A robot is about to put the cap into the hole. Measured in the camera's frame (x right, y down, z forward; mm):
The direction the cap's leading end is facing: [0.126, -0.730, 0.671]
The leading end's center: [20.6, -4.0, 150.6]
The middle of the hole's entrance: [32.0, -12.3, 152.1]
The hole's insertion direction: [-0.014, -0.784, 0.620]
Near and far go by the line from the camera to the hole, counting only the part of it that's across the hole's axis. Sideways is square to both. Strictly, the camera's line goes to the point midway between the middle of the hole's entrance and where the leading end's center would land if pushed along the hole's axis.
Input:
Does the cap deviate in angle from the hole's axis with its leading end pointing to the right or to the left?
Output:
Right
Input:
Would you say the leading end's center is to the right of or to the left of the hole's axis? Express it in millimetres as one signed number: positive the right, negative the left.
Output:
-12.1
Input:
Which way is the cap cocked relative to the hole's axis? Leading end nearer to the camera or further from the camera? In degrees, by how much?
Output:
6° further
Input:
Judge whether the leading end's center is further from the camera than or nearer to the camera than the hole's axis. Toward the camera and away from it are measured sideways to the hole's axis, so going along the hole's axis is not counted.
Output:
Further
